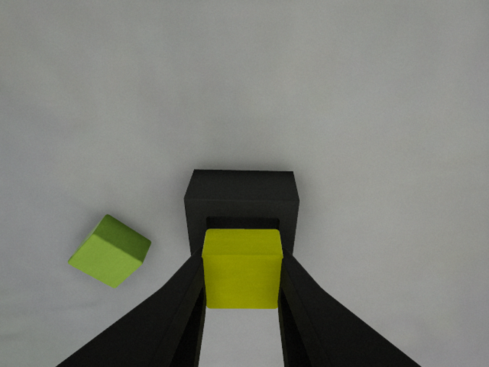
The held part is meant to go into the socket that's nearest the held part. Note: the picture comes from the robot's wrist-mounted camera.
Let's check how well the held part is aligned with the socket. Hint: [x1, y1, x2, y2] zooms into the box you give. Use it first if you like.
[180, 170, 310, 300]
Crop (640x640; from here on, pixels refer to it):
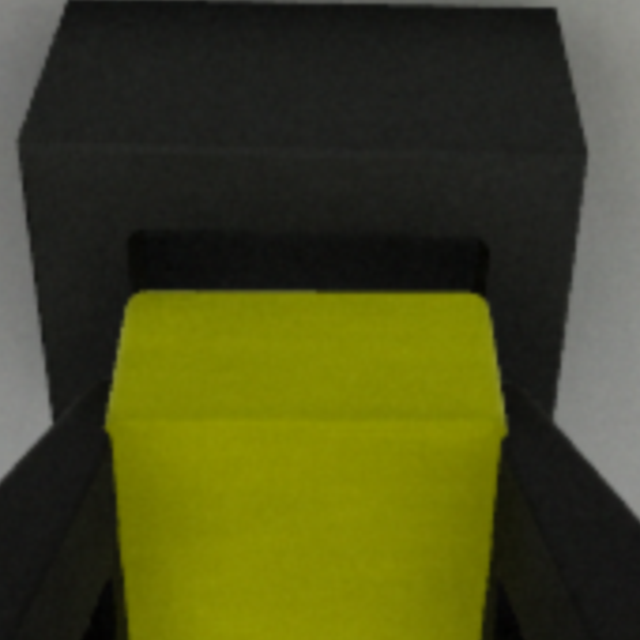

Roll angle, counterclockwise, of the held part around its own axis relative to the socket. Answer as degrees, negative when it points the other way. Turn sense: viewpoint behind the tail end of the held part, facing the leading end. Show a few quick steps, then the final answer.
Across its leading end, its midline runs from (136, 419) to (478, 421)
Matched to the socket, that would run from (136, 419) to (478, 421)
So it's rolled about 0°
Final answer: 0

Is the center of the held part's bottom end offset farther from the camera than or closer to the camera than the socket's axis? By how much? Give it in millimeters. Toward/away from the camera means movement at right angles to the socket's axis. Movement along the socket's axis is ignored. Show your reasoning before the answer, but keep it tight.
Leading end at (307, 420), socket at (307, 368)
Gap along the axis ≈ 8.3 mm
Pushed straight in, it lands at (311, 349)
Its miss has a component of 18.8 px closer to the camera
Scale that way ≈ 8.45 px/mm
Offset = 18.8 / 8.45 = 2.2 mm
Final answer: 2.2 mm closer

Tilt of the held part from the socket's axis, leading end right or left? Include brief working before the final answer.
Leading end at (307, 420)
10 mm back along its center line: (306, 515)
If it were straight, that would be at (302, 516)
The difference has a component of 3.5 px right
At about 13.1 px/mm, that's 3.5 / 13.1 = 0.3 mm
Its tail end leans asin(0.3 / 10) = 2° that way, so its leading end points left
Final answer: Left

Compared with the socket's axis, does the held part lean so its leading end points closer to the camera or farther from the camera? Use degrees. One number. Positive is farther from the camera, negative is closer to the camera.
+1

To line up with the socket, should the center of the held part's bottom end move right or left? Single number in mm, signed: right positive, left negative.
-0.3

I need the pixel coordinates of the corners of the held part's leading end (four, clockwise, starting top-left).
(125, 285), (489, 286), (468, 539), (146, 538)

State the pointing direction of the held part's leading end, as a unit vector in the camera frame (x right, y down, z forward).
[0.00, -0.51, 0.86]
